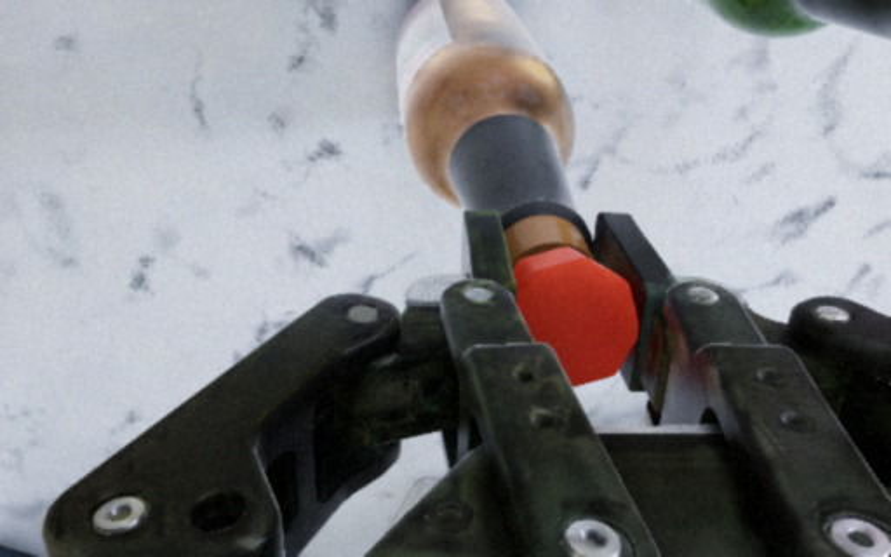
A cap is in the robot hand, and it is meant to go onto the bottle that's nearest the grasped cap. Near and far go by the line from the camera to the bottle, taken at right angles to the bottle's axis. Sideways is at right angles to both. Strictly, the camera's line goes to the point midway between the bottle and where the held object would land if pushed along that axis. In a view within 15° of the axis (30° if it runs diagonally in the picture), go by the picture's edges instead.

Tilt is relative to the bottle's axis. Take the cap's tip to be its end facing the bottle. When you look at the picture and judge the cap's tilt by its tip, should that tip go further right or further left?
The tip should go further right.
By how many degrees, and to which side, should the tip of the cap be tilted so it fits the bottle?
8° to the right
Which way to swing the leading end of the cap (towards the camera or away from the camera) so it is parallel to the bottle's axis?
Towards
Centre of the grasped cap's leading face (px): [558, 310]
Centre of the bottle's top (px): [550, 286]
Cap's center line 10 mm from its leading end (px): [569, 318]
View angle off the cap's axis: 15°
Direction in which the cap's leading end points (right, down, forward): [-0.06, -0.12, 0.99]
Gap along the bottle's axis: 8.2 mm
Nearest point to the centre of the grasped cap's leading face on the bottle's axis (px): [558, 308]
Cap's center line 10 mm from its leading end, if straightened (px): [569, 339]
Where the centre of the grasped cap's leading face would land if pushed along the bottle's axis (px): [550, 288]
